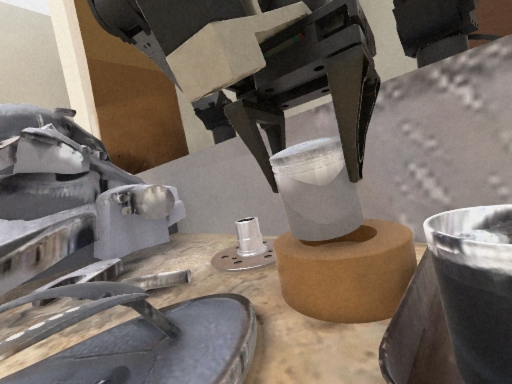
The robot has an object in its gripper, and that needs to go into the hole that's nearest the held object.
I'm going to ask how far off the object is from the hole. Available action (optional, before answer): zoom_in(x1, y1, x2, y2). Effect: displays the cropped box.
zoom_in(240, 100, 400, 260)
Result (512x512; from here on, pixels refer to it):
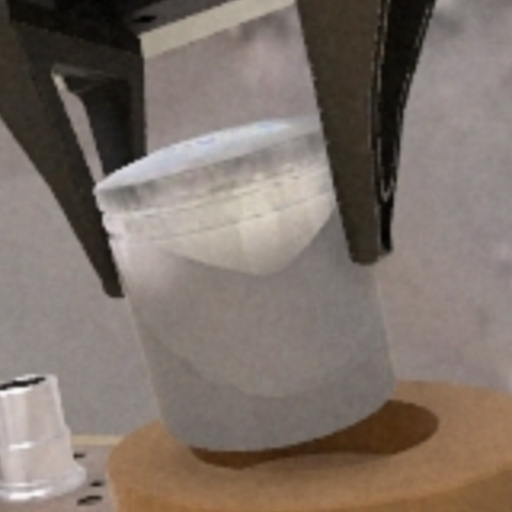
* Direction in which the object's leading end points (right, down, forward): [0.29, 0.94, 0.20]
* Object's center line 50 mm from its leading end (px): (225, 201)
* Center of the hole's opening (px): (307, 429)
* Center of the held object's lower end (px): (273, 393)
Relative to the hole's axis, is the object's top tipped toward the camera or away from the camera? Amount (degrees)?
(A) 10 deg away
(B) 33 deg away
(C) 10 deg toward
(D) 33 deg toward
C
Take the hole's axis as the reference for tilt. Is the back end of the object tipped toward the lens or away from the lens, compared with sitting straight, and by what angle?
Toward the lens, 10°
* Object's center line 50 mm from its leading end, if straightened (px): (240, 196)
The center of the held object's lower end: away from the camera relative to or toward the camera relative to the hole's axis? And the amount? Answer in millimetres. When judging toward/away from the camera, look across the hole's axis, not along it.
Hard to tell from this view: probably between 3.0 mm toward and 9.0 mm away. I'd look again from closer, or from another side.
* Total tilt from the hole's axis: 10 deg
